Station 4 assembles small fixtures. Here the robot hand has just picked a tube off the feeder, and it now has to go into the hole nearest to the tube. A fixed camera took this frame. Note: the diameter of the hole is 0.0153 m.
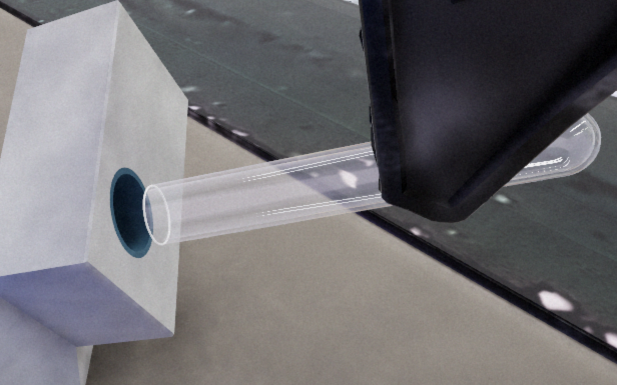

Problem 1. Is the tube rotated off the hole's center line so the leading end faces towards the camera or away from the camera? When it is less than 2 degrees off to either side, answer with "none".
none
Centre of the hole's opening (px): [132, 212]
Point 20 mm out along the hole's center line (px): [229, 194]
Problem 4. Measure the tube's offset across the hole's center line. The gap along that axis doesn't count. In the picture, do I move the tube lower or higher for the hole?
Move it higher in the picture.
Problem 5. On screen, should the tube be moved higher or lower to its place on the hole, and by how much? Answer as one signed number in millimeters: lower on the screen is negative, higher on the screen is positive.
+1 mm
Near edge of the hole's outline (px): [114, 215]
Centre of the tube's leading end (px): [156, 215]
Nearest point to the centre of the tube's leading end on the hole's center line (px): [145, 210]
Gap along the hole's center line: 3 mm
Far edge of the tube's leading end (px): [167, 212]
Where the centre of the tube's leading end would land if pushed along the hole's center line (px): [143, 217]
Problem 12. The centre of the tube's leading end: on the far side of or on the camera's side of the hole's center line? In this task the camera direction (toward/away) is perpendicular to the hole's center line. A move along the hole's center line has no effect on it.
Far side
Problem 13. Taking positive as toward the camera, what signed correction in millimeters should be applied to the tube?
+5 mm
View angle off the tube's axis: 67 degrees
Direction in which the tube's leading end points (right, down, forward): [-0.89, 0.17, 0.41]
